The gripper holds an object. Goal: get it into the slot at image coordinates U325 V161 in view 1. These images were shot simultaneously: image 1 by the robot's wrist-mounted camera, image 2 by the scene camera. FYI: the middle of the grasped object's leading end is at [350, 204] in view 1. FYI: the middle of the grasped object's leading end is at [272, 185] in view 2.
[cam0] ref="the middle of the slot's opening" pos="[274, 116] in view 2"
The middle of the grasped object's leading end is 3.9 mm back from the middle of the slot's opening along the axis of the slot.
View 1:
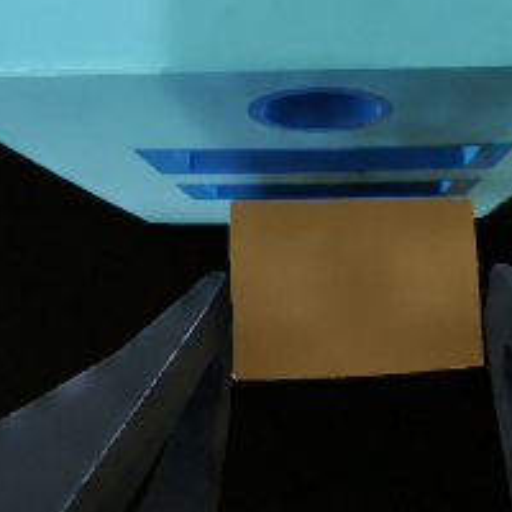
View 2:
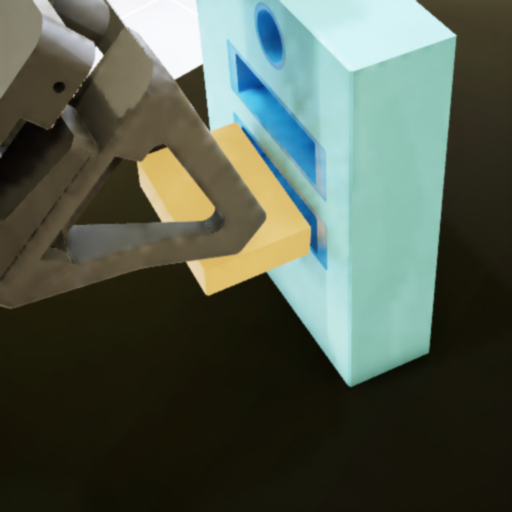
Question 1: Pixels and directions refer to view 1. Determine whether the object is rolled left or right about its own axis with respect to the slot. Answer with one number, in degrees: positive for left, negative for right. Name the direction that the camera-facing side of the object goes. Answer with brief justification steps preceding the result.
Across its leading end, its midline runs from [230, 204] to [463, 201]
Matched to the slot, that would run from [232, 207] to [467, 198]
So it's rolled about 8° right
=> -8
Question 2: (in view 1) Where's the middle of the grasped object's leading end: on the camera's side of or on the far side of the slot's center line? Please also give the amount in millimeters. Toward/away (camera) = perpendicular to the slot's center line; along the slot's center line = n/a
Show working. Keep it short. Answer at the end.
View 1: leading end at [350, 204], slot at [325, 161]
View 2: leading end at [272, 185], slot at [274, 116]
Let g be the gap along the axis, d the offset away from view 1's camera, and s the offset to the right in view 1
s ≈ 4.4 mm
In view 1 it looks 8.8 mm out along the axis: 0.97 g + 0.23 d = 8.8
In view 2 it looks 19.4 mm across the axis (down is positive): 0.76 d + 0.65 s = 19.4
Solving: g = 3.9 mm, d = 21.8 mm
=> 21.8 mm to the far side
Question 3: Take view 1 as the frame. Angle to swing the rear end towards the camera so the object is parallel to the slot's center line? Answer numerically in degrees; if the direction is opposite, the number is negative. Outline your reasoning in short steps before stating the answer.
If it were straight, the object would be seen about 81° from end-on
It's seen about 81° from end-on
Its rear end leans 81 - 81 = 0°
=> 0
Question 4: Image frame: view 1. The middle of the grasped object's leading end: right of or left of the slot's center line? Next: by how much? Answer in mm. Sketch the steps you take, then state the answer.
Leading end at [350, 204], slot at [325, 161]
Gap along the axis ≈ 3.9 mm
Pushed straight in, it lands at [349, 185]
Its miss has a component of 23.4 px right
Scale that way ≈ 5.36 px/mm
Offset = 23.4 / 5.36 = 4.4 mm
=> 4.4 mm right
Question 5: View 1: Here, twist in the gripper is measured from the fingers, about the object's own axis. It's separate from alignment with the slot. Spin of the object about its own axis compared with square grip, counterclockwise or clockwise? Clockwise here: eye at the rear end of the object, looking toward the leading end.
Clockwise
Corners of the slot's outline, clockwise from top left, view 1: [169, 152], [481, 146], [464, 167], [190, 172]
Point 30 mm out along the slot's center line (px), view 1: [329, 339]
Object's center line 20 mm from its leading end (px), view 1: [354, 303]
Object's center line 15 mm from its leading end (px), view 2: [228, 203]
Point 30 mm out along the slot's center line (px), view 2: [180, 149]
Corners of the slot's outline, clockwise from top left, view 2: [235, 52], [315, 143], [316, 186], [238, 93]
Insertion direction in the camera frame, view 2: [0.90, -0.35, 0.28]
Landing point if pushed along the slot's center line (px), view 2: [284, 181]
